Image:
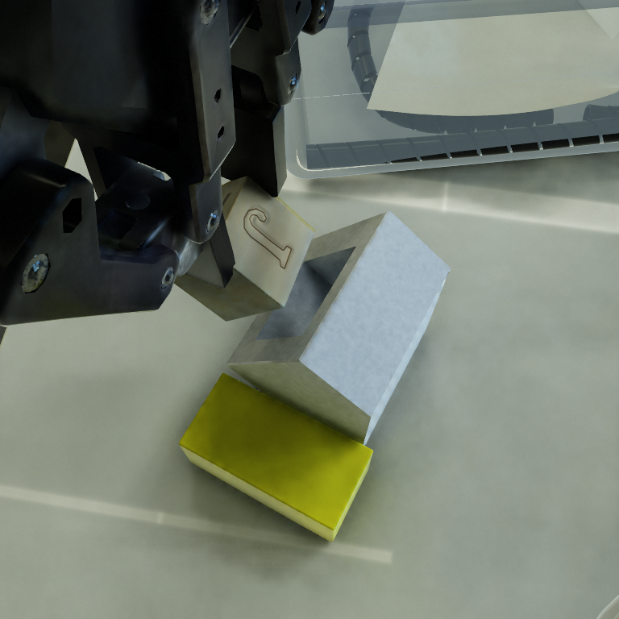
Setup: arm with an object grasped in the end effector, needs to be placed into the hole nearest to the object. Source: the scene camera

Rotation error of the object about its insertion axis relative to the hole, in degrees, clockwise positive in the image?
-11.9
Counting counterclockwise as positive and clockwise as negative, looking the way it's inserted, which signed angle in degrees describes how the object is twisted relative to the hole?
11.9°
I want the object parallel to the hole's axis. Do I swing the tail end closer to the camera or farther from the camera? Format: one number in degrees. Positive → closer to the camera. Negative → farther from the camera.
-10.4
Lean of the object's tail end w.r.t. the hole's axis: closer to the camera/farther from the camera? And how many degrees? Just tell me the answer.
closer, 10.4°
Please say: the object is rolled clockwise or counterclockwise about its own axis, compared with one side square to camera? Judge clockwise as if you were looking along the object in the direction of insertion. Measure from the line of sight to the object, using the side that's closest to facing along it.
counterclockwise
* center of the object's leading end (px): [270, 277]
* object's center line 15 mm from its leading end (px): [237, 249]
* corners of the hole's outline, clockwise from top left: [304, 261], [357, 244], [302, 335], [253, 341]
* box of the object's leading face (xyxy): [225, 230, 316, 323]
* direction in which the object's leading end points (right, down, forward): [0.66, 0.56, 0.51]
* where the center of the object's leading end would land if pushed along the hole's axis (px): [300, 301]
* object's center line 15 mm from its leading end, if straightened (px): [234, 247]
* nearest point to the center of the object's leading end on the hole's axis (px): [273, 270]
